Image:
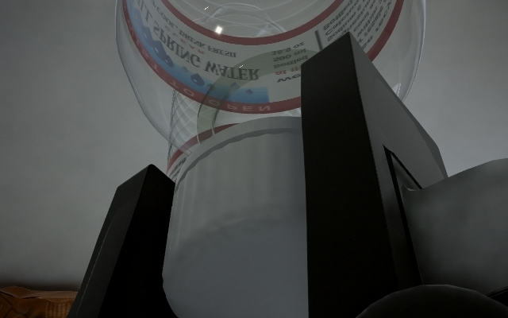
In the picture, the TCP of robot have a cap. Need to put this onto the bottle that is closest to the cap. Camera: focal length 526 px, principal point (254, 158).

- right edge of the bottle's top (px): (376, 117)
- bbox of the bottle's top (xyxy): [196, 54, 376, 193]

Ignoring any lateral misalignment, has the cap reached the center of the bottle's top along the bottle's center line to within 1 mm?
no
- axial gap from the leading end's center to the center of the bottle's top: 19.0 mm
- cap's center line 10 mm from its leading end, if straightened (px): (289, 264)

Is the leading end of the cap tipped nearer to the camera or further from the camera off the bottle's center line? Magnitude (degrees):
further, 4°

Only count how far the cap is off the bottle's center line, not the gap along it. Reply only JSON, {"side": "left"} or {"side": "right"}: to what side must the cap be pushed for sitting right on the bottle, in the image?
{"side": "right"}

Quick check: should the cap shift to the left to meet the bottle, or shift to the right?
It should shift to the right.

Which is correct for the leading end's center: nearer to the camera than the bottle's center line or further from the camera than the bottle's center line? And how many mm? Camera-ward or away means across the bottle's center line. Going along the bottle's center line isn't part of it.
nearer, 4.6 mm

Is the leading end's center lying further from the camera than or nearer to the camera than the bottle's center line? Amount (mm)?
nearer, 4.6 mm

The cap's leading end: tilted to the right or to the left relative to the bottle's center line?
right
